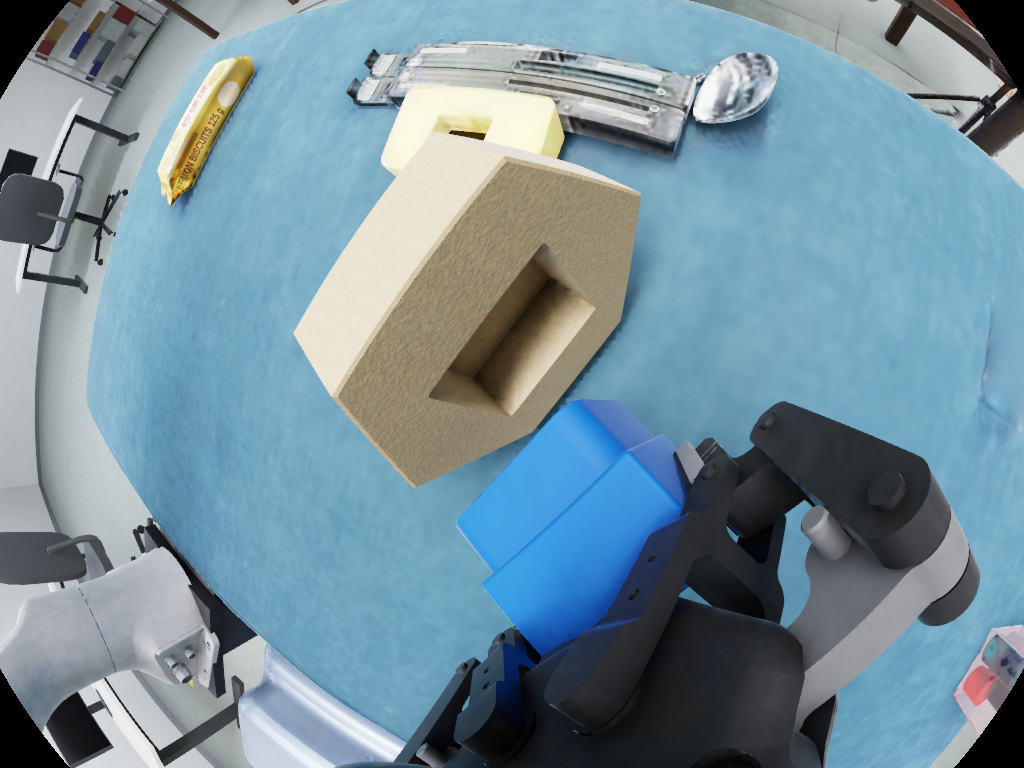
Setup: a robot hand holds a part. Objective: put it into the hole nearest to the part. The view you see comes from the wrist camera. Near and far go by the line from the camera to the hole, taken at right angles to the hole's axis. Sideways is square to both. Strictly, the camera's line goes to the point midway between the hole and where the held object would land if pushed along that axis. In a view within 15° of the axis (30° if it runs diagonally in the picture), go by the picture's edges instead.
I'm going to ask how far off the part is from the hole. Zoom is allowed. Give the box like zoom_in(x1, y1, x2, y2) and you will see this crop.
zoom_in(170, 140, 760, 730)
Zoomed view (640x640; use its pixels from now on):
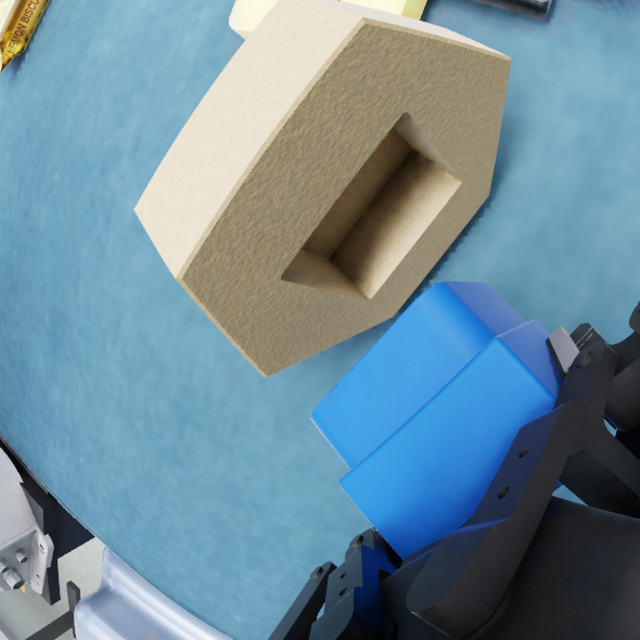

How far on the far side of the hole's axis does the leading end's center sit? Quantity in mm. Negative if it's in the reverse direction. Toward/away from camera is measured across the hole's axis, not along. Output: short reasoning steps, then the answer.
Leading end at (406, 347), hole at (384, 222)
Gap along the axis ≈ 38.8 mm
Pushed straight in, it lands at (331, 273)
Its miss has a component of 4.8 px to the near side
Scale that way ≈ 1.36 px/mm
Offset = 4.8 / 1.36 = 3.5 mm
So: -3.5

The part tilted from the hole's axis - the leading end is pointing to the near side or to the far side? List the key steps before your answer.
If it were straight, the part would be seen about 74° from end-on
It's seen about 78° from end-on
Its back end leans 78 - 74 = 4° to the far side, so its leading end points to the near side
So: Near side

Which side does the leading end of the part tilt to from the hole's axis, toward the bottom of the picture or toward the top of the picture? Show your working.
Leading end at (406, 347)
30 mm back along its center line: (468, 417)
If it were straight, that would be at (473, 411)
The difference has a component of 7.9 px toward the bottom of the picture
At about 3.24 px/mm, that's 7.9 / 3.24 = 2.4 mm
Its back end leans asin(2.4 / 30) = 5° that way, so its leading end points toward the top of the picture
So: Up

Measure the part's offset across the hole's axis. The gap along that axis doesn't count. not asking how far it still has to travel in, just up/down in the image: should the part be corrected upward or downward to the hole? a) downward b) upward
b

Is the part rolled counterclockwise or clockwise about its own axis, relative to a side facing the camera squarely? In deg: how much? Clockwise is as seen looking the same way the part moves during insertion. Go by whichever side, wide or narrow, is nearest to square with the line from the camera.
23° counterclockwise

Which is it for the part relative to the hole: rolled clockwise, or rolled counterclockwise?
Counterclockwise

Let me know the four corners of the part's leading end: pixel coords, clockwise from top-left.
(432, 279), (491, 282), (391, 387), (299, 423)

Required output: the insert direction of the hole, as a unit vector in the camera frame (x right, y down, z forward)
[-0.66, -0.60, 0.45]

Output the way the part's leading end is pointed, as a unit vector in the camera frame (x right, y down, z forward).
[-0.62, -0.68, 0.39]

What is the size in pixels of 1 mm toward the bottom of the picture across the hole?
2.7

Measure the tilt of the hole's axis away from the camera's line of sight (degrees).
61

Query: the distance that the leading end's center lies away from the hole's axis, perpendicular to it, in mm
27.0
